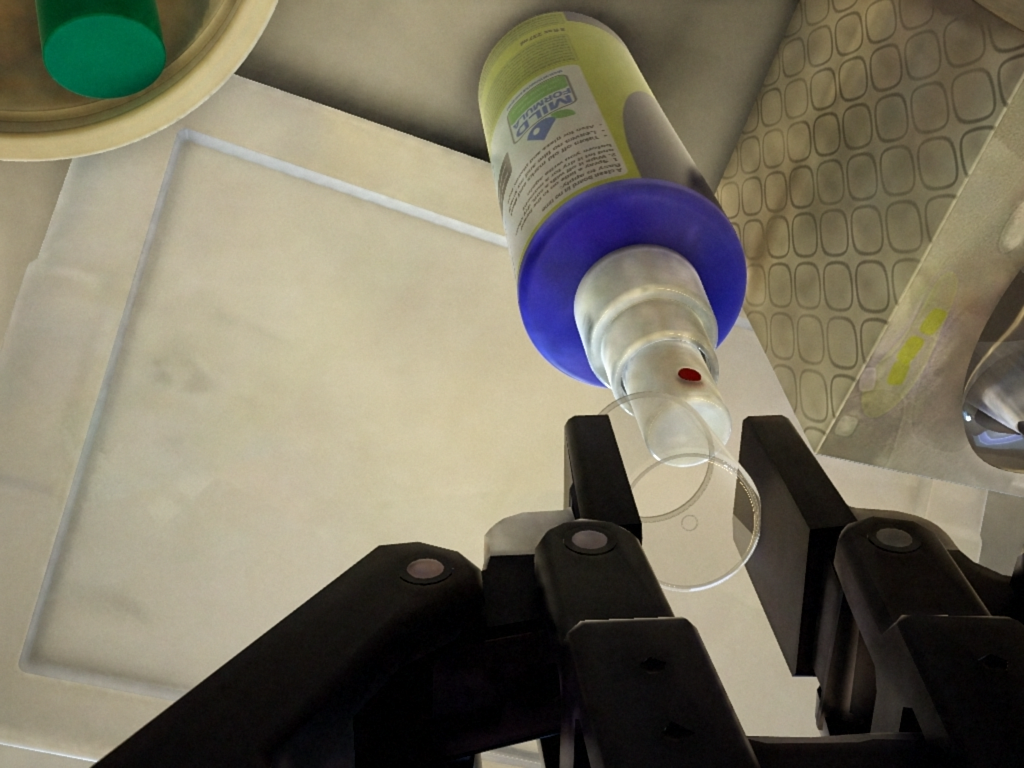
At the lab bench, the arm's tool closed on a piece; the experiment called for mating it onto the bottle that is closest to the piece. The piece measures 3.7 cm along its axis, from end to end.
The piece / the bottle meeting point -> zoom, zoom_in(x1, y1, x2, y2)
zoom_in(440, 358, 850, 768)
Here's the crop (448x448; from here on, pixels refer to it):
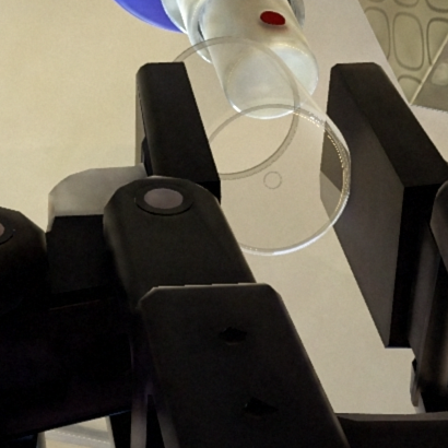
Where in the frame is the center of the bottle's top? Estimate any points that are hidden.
[272, 82]
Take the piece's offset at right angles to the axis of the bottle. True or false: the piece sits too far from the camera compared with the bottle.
False
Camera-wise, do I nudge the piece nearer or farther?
farther
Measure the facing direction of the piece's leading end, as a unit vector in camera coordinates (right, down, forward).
[-0.04, -0.19, 0.98]
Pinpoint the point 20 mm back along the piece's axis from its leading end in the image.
[249, 143]
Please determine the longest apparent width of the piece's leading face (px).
147 px
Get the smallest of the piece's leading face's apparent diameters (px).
140 px
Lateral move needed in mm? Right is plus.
8.2 mm
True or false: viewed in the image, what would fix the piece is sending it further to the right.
True
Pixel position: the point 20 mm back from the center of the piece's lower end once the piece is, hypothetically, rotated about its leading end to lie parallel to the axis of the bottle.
[253, 191]
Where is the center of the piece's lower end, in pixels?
[226, 108]
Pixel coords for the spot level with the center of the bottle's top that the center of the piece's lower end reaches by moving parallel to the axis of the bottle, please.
[215, 74]
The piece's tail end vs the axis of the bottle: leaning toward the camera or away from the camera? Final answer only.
toward
